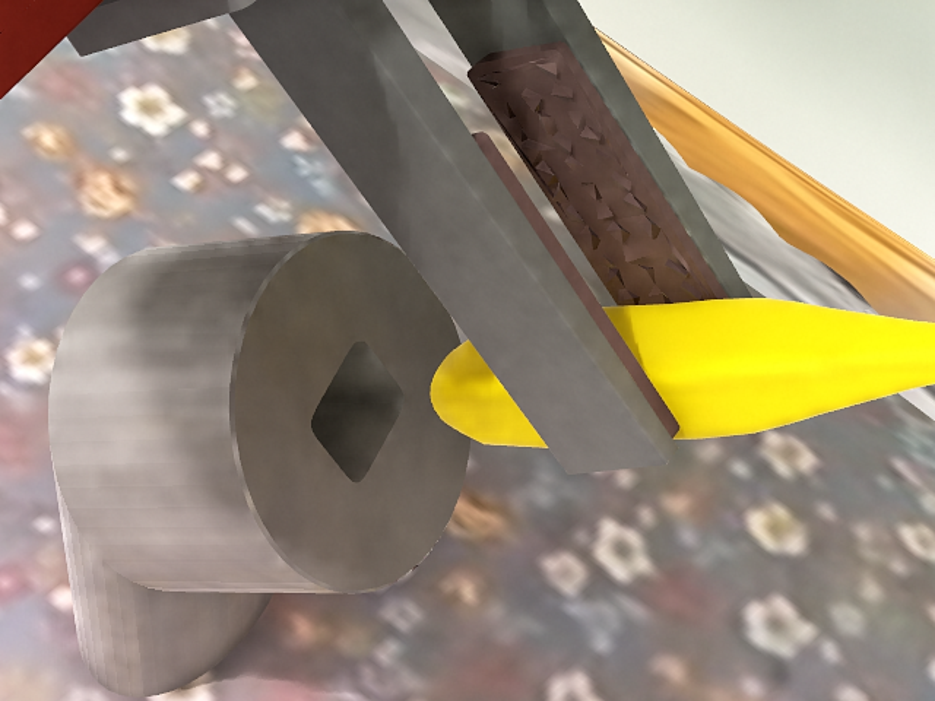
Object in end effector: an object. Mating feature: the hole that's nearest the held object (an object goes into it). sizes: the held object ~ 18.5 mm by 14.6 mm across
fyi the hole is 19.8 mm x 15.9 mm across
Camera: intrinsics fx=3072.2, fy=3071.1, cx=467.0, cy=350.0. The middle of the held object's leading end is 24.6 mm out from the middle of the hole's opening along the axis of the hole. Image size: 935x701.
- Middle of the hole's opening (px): [358, 411]
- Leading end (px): [458, 385]
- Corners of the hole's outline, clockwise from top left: [359, 333], [408, 397], [357, 490], [306, 425]
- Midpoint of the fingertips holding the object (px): [665, 394]
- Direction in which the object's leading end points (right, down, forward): [-0.71, 0.05, 0.71]
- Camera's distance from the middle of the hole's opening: 49.6 cm
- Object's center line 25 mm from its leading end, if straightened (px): [586, 380]
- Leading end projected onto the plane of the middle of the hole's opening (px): [340, 391]
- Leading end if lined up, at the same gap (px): [476, 406]
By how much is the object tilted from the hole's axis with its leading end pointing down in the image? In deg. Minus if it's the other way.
1
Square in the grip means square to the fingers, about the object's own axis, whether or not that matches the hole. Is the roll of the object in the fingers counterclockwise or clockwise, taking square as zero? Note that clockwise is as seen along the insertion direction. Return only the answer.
Counterclockwise
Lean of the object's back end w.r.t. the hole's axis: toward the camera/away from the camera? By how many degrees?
5° toward
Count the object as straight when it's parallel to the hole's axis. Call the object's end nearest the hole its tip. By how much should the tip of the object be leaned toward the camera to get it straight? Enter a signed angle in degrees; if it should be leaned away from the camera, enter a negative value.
5°
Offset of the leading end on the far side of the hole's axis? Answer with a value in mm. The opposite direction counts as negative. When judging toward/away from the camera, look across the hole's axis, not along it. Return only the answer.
-4.1
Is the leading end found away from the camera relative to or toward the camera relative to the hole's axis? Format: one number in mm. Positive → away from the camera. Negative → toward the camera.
-4.1
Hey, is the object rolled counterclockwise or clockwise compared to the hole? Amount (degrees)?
6° clockwise
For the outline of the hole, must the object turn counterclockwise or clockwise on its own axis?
Counterclockwise
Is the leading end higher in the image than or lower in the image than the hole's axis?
Higher
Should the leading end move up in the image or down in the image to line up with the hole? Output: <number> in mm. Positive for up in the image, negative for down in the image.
-3.4
